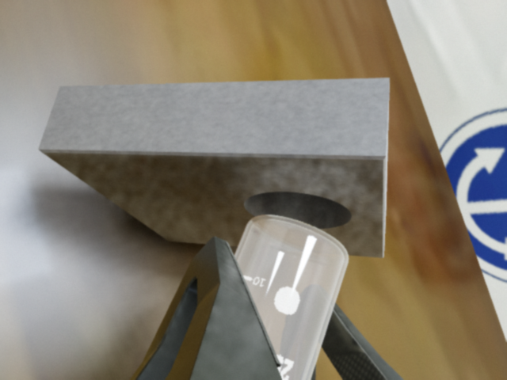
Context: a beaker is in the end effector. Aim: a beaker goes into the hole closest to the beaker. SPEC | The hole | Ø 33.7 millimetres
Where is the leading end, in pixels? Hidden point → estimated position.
(299, 234)

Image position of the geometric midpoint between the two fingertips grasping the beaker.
(260, 273)

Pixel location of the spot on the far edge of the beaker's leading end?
(298, 247)

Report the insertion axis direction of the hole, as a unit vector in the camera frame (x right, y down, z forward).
[0.14, -0.92, 0.36]

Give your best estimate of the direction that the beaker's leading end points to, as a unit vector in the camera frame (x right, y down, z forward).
[0.36, -0.88, 0.32]

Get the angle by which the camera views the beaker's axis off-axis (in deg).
74

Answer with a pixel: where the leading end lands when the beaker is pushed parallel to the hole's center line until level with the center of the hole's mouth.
(302, 210)

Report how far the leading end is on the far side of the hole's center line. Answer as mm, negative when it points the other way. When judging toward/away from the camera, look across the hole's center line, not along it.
-2.3

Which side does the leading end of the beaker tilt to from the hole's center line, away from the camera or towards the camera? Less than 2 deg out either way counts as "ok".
ok

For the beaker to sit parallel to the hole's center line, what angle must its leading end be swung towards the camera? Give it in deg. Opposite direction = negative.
0
